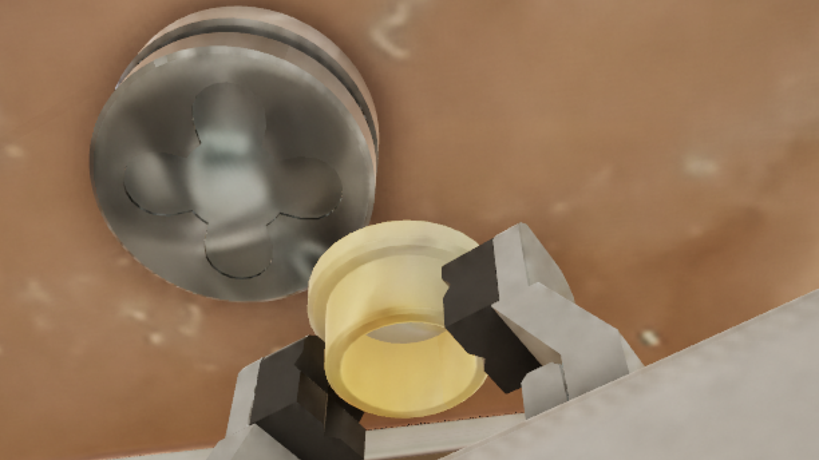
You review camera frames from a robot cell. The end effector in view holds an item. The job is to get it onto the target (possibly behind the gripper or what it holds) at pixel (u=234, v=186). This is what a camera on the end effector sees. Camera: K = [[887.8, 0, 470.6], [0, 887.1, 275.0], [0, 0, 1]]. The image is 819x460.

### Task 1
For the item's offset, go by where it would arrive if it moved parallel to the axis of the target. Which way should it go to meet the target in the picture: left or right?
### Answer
Left
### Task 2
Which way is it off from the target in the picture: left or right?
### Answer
Right
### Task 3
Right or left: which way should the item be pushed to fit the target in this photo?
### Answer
It should be pushed to the left.
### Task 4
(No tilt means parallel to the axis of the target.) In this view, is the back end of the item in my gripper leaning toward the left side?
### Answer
No
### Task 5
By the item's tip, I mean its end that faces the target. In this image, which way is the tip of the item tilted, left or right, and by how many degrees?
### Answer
Left, 5 degrees
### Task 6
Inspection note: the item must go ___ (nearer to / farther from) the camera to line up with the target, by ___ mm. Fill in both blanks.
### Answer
Nearer to, 9.7 mm
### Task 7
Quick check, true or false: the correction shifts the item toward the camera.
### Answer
True
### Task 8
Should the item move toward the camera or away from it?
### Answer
toward
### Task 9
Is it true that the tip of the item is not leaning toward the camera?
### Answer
No
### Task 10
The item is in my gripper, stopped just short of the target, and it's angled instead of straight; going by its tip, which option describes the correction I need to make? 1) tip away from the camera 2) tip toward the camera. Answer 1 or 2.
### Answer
1
